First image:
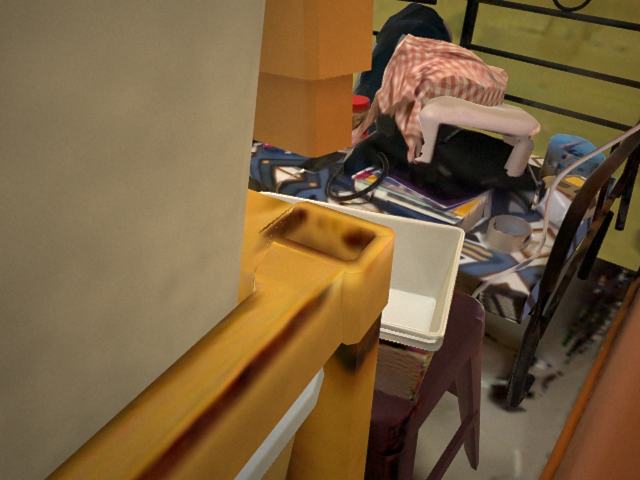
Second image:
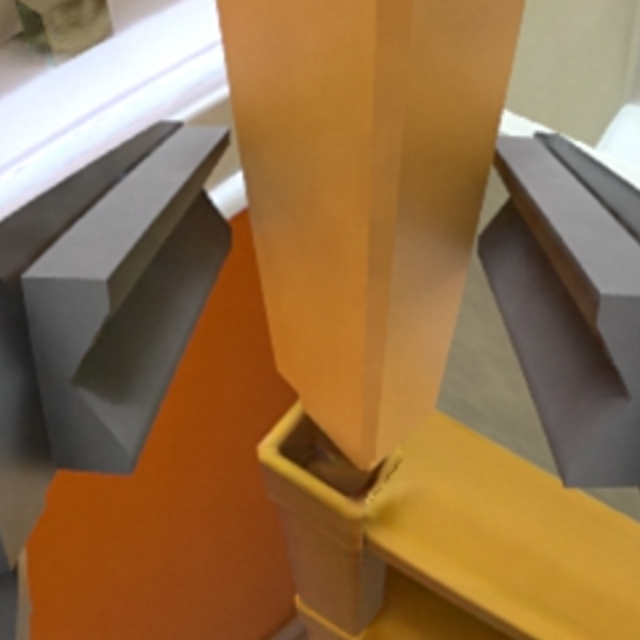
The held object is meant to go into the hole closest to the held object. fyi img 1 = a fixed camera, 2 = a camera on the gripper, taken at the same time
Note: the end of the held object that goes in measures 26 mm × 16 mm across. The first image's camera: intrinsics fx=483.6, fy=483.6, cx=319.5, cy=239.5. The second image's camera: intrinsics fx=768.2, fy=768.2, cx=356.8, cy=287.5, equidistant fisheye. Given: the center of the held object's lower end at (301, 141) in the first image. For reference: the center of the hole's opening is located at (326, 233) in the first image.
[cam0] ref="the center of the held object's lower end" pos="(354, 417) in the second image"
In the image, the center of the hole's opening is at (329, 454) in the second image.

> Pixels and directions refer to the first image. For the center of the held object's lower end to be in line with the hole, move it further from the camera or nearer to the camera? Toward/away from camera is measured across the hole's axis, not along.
nearer

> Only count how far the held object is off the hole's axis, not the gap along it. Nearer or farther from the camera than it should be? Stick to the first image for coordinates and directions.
farther

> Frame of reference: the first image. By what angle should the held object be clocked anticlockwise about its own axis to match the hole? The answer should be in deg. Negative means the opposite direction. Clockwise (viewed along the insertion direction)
14

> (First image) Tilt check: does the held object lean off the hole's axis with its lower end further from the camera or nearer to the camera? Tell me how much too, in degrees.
7° nearer

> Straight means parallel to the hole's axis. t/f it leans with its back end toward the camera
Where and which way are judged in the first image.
false
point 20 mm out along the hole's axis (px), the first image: (327, 174)
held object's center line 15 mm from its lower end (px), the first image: (299, 85)
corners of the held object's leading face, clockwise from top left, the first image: (249, 138), (292, 127), (355, 145), (312, 158)
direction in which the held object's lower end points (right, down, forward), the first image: [0.01, 0.88, 0.47]
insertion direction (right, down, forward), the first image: [0.00, 0.82, 0.58]
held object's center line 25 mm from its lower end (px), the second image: (354, 374)
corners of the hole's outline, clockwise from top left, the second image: (309, 409), (386, 456), (351, 502), (273, 451)
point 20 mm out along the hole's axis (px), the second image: (327, 419)
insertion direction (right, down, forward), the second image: [0.00, 0.63, 0.77]
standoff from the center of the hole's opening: 28.3 mm
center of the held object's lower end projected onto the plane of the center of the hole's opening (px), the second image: (354, 467)
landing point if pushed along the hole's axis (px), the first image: (303, 226)
